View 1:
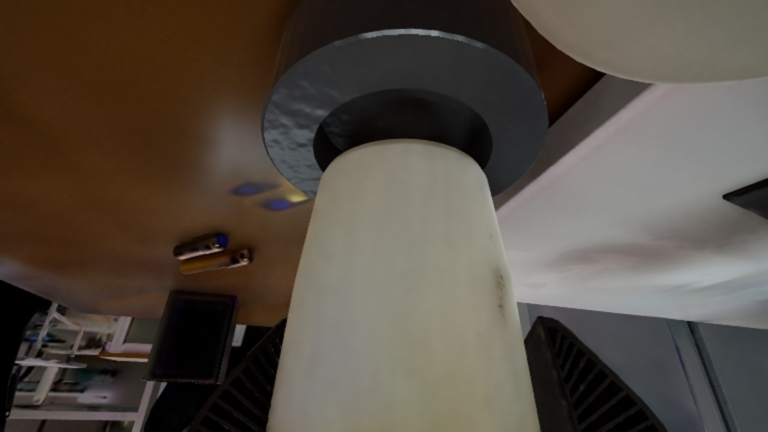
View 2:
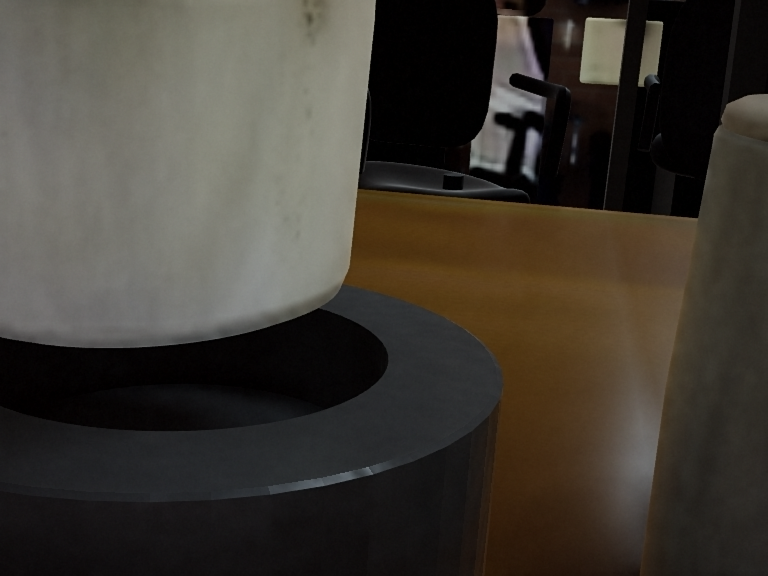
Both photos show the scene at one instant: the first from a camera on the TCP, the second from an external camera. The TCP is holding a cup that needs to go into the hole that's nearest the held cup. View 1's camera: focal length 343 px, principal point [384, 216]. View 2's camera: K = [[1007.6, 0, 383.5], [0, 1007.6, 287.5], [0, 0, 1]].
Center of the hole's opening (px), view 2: [179, 346]
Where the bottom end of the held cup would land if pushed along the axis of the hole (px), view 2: [152, 347]
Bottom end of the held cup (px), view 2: [152, 293]
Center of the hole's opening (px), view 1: [401, 158]
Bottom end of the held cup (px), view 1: [402, 183]
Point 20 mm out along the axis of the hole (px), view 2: [180, 235]

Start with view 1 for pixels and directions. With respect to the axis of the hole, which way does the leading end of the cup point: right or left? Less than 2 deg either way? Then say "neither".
neither

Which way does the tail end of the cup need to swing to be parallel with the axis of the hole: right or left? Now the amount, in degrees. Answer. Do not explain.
0 deg
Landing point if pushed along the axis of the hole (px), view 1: [402, 164]

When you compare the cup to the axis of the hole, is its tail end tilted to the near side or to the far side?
Far side

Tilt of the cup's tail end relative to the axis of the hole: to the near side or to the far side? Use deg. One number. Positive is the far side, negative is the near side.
4

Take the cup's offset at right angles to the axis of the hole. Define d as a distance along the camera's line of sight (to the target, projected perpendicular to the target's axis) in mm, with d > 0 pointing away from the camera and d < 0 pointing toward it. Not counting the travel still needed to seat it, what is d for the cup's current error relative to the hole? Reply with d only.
4.6
